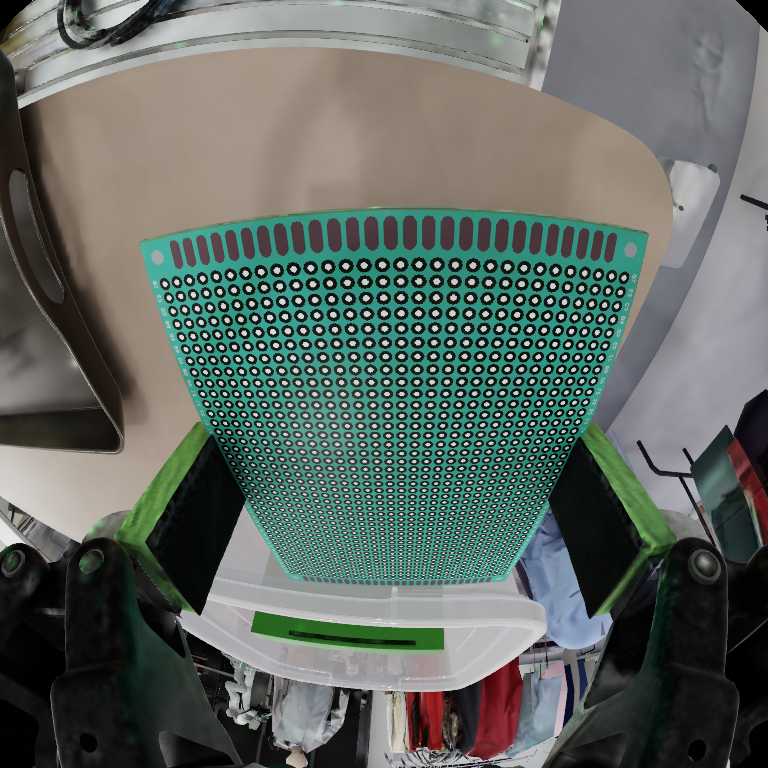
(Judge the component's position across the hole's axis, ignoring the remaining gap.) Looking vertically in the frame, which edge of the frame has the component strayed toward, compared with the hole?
The bottom edge

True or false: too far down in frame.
True

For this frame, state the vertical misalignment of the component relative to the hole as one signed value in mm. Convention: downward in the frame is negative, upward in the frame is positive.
-2.7 mm

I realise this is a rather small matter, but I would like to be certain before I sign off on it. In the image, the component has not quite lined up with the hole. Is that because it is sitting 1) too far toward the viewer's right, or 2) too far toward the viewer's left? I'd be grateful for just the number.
1

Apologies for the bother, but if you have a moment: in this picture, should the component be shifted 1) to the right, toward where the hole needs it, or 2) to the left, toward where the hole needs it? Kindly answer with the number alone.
2
